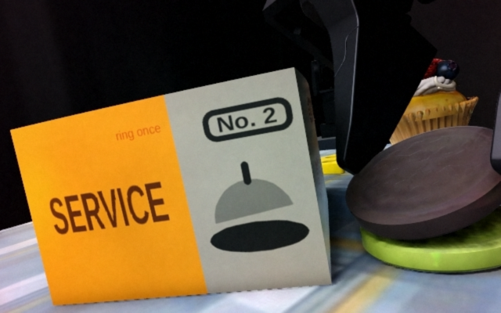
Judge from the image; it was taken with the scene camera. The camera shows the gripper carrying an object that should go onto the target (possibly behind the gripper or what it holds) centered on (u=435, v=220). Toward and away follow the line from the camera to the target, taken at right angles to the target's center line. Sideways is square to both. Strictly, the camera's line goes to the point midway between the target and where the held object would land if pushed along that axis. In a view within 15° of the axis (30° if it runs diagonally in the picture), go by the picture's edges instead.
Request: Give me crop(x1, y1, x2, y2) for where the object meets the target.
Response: crop(231, 43, 501, 313)
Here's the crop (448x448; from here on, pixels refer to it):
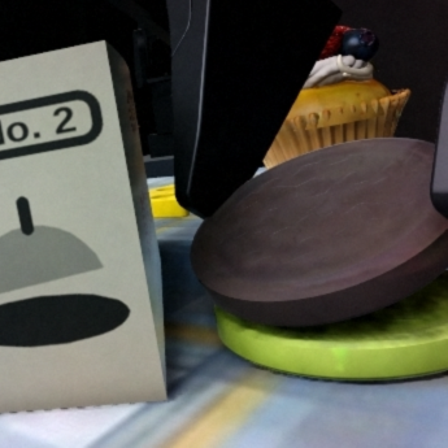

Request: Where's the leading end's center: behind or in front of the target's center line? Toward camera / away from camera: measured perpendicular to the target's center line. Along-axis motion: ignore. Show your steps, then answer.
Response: Leading end at [324, 238], target at [339, 294]
Gap along the axis ≈ 11.1 mm
Pushed straight on, it lands at [333, 299]
Its miss has a component of 5.0 px toward the viewer
Scale that way ≈ 1.85 px/mm
Offset = 5.0 / 1.85 = 2.7 mm
Answer: In front

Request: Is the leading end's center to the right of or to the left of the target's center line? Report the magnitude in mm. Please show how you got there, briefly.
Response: Leading end at [324, 238], target at [339, 294]
Gap along the axis ≈ 11.1 mm
Pushed straight on, it lands at [333, 299]
Its miss has a component of 7.4 px to the left
Scale that way ≈ 6.32 px/mm
Offset = 7.4 / 6.32 = 1.2 mm
Answer: 1.2 mm left

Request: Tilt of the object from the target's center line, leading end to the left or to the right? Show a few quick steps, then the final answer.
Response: Leading end at [324, 238]
10 mm back along its center line: [301, 192]
If it were straight, that would be at [316, 182]
The difference has a component of 15.9 px to the left
At about 6.47 px/mm, that's 15.9 / 6.47 = 2.5 mm
Its back end leans asin(2.5 / 10) = 14° that way, so its leading end points to the right
Answer: Right

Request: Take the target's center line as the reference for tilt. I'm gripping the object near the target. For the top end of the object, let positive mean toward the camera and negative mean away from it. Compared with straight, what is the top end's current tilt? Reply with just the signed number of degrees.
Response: 21

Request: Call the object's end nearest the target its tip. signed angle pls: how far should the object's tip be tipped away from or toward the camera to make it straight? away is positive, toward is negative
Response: -21°
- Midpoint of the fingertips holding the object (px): [310, 219]
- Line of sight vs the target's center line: 72°
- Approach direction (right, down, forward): [0.18, 0.98, 0.08]
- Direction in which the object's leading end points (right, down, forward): [0.53, 0.80, 0.27]
